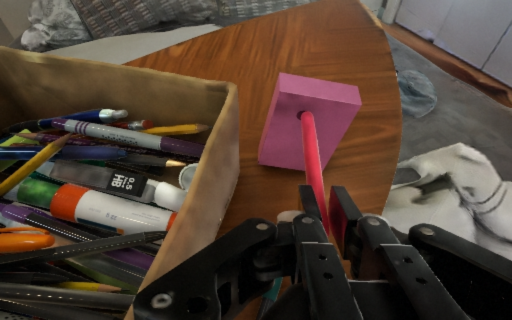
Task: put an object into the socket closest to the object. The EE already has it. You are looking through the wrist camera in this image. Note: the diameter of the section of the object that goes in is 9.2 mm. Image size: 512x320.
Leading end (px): (306, 114)
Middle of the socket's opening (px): (303, 115)
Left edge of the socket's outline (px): (296, 116)
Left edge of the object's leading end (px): (301, 115)
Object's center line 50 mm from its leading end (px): (312, 166)
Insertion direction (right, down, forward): [0.05, -0.78, 0.62]
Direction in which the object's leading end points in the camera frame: [0.04, -0.73, 0.68]
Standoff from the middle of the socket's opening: 9.5 mm
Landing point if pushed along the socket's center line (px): (306, 105)
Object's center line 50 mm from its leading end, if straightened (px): (311, 170)
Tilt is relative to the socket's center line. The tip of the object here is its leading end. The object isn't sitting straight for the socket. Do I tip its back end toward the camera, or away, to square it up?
Away
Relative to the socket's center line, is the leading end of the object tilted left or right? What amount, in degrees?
Left, 1 degree
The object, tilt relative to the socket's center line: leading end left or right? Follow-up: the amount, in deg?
Left, 1 degree
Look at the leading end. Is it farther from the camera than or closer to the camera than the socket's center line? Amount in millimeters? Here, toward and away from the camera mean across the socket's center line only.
Closer, 9.6 mm
